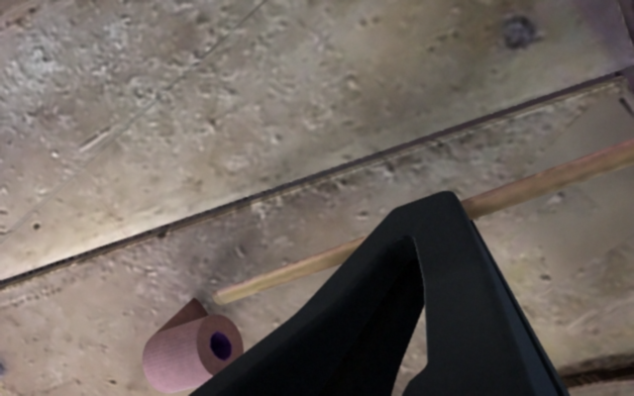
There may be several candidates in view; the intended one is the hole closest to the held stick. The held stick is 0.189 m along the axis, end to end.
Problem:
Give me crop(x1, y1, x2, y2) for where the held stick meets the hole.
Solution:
crop(150, 190, 340, 380)
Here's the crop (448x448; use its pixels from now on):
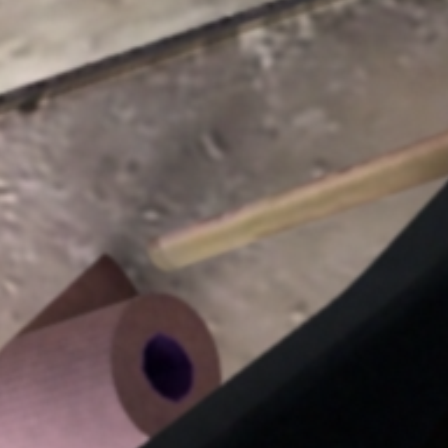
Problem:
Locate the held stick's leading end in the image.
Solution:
(161, 253)
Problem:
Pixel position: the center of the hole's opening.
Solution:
(168, 367)
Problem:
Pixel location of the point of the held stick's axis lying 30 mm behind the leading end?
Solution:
(373, 179)
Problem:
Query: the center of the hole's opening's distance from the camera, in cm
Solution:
16.1 cm
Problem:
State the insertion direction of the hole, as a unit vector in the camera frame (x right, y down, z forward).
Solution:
[-0.78, 0.33, 0.53]
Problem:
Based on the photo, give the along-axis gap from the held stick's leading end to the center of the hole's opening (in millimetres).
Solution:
1.1 mm
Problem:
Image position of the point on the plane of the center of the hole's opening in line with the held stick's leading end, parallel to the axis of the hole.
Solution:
(154, 256)
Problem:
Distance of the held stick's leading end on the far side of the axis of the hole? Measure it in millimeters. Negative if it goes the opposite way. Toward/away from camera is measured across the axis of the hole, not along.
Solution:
2.6
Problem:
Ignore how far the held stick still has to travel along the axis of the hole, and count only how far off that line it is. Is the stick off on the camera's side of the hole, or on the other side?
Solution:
the other side
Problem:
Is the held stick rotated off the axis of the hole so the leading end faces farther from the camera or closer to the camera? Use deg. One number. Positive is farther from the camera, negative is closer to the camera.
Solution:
0
